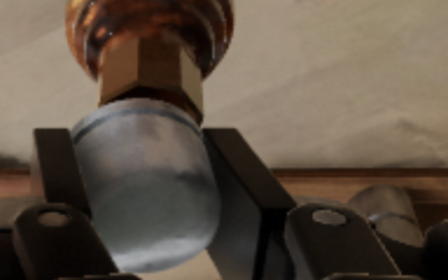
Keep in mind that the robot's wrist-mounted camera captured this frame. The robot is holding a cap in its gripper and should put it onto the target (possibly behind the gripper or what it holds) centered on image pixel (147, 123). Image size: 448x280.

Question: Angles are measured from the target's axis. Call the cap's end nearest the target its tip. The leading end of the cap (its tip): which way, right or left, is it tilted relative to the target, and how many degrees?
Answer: Left, 10.0°

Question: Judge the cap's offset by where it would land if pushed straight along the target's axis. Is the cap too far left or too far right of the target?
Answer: left

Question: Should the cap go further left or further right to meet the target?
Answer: right

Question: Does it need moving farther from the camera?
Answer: Yes.
